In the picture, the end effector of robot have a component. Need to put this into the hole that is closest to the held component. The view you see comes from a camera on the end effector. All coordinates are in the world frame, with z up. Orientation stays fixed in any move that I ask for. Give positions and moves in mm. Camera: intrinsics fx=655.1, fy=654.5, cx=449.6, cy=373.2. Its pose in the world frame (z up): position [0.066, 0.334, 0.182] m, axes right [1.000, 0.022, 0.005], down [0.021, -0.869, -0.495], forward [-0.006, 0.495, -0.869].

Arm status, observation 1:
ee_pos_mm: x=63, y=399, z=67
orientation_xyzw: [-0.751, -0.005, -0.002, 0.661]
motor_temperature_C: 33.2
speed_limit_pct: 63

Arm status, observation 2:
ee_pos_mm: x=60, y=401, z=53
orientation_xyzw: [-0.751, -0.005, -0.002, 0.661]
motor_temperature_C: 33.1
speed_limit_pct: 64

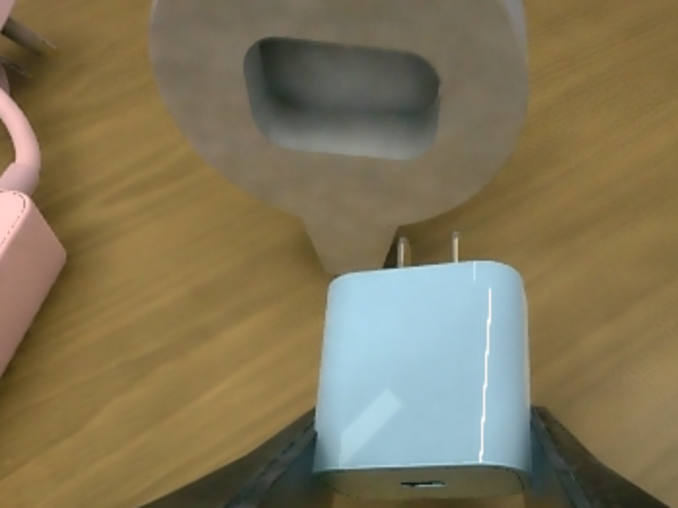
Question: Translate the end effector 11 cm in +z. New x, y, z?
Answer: x=60, y=401, z=163

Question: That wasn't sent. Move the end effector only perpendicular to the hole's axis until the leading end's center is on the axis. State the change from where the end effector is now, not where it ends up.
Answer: x=-23, y=0, z=7

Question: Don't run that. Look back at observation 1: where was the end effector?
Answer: x=63, y=399, z=67

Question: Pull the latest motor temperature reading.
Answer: 33.1 C
